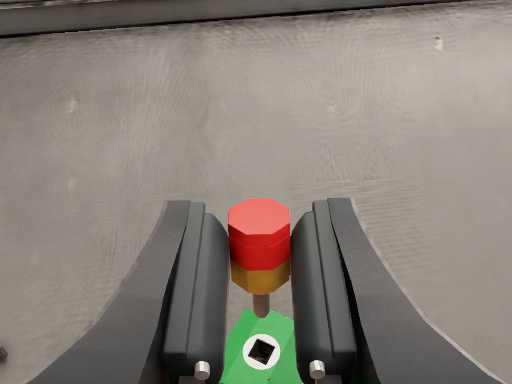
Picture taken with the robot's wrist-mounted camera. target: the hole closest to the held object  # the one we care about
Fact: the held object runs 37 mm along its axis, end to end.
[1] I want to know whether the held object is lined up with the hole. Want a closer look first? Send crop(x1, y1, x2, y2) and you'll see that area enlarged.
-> crop(170, 184, 370, 384)
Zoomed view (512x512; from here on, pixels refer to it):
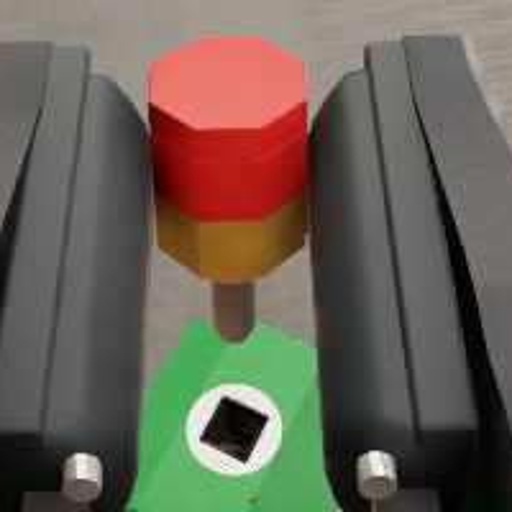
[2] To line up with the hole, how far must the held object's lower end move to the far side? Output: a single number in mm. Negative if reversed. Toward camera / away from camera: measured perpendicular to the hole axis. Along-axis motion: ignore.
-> 3
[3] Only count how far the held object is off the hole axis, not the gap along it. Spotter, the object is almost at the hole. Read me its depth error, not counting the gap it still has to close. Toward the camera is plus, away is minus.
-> +3 mm
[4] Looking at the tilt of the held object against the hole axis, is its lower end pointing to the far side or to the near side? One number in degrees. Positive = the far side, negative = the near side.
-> -14
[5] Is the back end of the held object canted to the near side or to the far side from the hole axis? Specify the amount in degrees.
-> far side, 14°
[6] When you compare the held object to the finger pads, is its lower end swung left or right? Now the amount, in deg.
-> 0°
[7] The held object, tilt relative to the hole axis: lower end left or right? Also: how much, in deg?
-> left, 1°
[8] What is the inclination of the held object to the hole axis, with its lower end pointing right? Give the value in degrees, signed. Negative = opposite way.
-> -1
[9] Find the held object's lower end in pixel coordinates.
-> [234, 334]
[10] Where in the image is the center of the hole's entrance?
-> [234, 428]
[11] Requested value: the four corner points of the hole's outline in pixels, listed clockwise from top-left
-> [224, 397], [267, 418], [244, 460], [201, 438]
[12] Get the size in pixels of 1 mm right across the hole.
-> 7.4
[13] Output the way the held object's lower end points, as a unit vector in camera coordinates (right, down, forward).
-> [0.03, 0.83, 0.55]
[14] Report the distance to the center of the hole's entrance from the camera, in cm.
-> 18.4 cm
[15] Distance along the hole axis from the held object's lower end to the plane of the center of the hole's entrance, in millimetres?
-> 30 mm
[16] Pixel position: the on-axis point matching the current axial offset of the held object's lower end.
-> [226, 314]
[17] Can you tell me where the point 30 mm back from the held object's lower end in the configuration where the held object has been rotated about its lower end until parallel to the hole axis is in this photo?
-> [225, 184]
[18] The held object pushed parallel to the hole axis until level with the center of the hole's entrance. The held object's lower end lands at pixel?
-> [241, 446]
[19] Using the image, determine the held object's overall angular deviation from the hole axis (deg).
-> 14°
